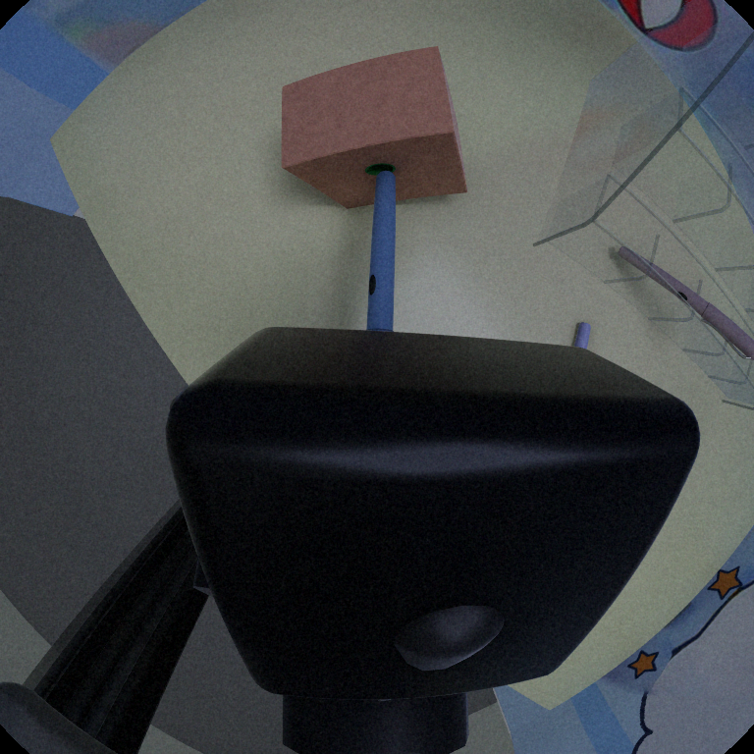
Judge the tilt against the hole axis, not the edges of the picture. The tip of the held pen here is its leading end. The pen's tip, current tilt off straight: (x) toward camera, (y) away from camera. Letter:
y
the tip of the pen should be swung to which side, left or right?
left
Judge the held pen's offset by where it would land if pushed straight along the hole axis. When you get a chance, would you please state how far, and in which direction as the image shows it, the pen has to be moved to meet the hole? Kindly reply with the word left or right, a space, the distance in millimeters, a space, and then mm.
left 2.7 mm
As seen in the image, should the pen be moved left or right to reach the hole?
Left
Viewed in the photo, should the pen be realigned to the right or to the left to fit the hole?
Left
